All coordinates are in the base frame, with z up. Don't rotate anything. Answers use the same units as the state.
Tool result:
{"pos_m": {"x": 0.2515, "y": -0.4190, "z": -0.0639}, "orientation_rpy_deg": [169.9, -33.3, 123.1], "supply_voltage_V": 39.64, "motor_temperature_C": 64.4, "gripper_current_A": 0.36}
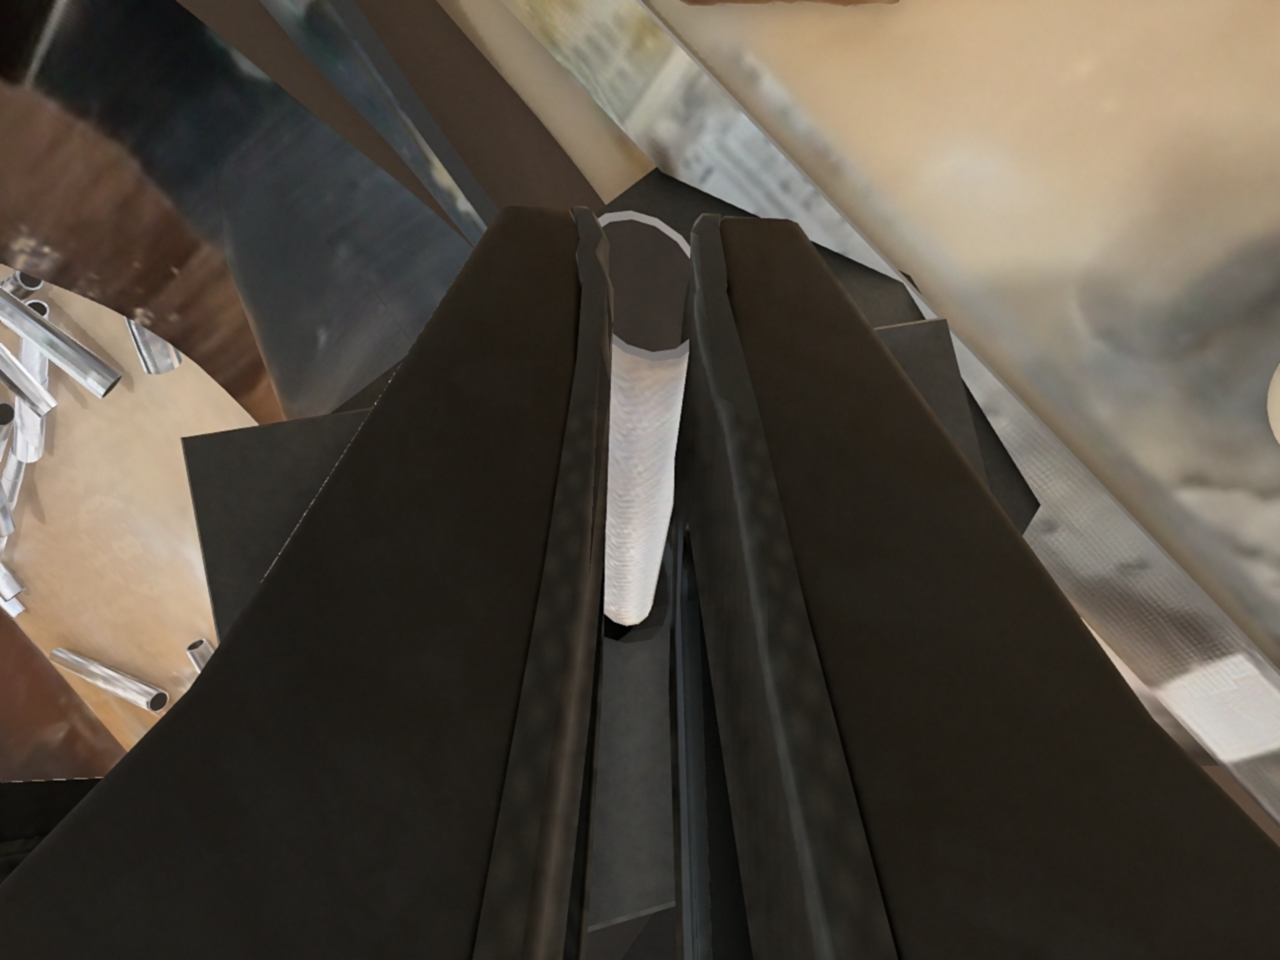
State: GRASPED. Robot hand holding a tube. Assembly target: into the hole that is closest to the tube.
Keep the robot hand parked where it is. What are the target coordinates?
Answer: {"x": 0.2515, "y": -0.4190, "z": -0.0639}
